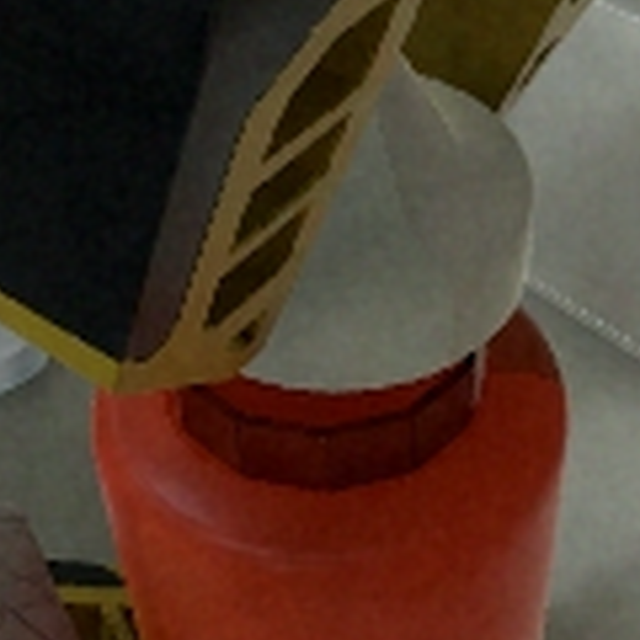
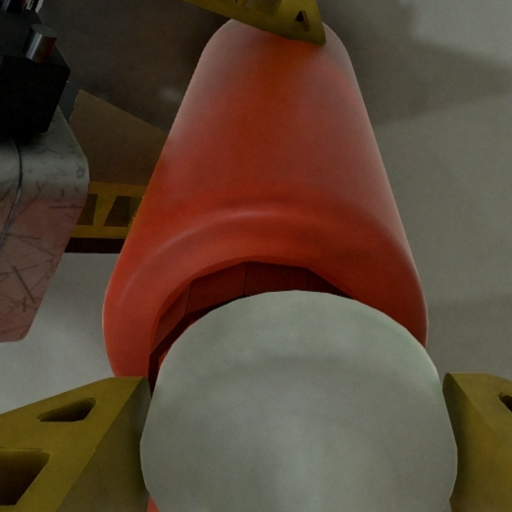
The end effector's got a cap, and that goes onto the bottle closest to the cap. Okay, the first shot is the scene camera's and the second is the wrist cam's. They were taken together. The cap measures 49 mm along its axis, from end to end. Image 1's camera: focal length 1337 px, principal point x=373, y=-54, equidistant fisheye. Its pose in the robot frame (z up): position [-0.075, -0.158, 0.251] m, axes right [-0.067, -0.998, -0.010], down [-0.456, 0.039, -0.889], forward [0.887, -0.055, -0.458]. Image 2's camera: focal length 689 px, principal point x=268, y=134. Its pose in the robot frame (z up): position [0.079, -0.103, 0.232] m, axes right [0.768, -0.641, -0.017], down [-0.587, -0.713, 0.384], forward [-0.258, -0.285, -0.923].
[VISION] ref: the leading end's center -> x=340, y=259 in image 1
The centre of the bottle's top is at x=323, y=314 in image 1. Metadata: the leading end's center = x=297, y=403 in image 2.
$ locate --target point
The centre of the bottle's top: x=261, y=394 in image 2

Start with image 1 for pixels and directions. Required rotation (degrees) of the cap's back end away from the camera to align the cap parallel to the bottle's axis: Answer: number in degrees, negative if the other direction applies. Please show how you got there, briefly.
Leading end at x=340, y=259
10 mm back along its center line: x=337, y=188
If it were straight, that would be at x=338, y=186
The difference has a component of 1.7 px towards the camera
At about 5.9 px/mm, that's 1.7 / 5.9 = 0.3 mm
Its back end leans asin(0.3 / 10) = 2° that way, so its leading end points away from the camera
Answer: 2
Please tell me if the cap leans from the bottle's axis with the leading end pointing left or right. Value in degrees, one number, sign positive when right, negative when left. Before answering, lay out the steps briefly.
Leading end at x=340, y=259
10 mm back along its center line: x=337, y=188
If it were straight, that would be at x=338, y=186
The difference has a component of 0.9 px left
At about 9.73 px/mm, that's 0.9 / 9.73 = 0.1 mm
Its back end leans asin(0.1 / 10) = 1° that way, so its leading end points right
Answer: 1
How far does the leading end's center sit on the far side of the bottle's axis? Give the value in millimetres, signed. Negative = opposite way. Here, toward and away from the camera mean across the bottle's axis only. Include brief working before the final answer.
Image 1: leading end at x=340, y=259, bottle at x=323, y=314
Image 2: leading end at x=297, y=403, bottle at x=261, y=394
Let g be the gap along the axis, d the offset away from image 1's camera, and s the offset to the right in image 1
s ≈ 2.0 mm
In image 1 it looks 5.8 mm out along the axis: 0.73 g + 0.68 d - 0.01 s = 5.8
In image 2 it looks 1.0 mm out along the axis: 0.69 g - 0.47 d + 0.55 s = 1.0
Solving: g = 3.3 mm, d = 5.0 mm
Answer: 5.0
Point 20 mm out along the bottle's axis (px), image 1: x=317, y=164
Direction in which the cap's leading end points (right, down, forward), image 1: [0.02, 0.87, 0.48]
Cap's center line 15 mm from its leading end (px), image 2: x=296, y=496
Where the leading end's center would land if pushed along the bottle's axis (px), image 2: x=297, y=386
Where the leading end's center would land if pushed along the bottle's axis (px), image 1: x=341, y=282
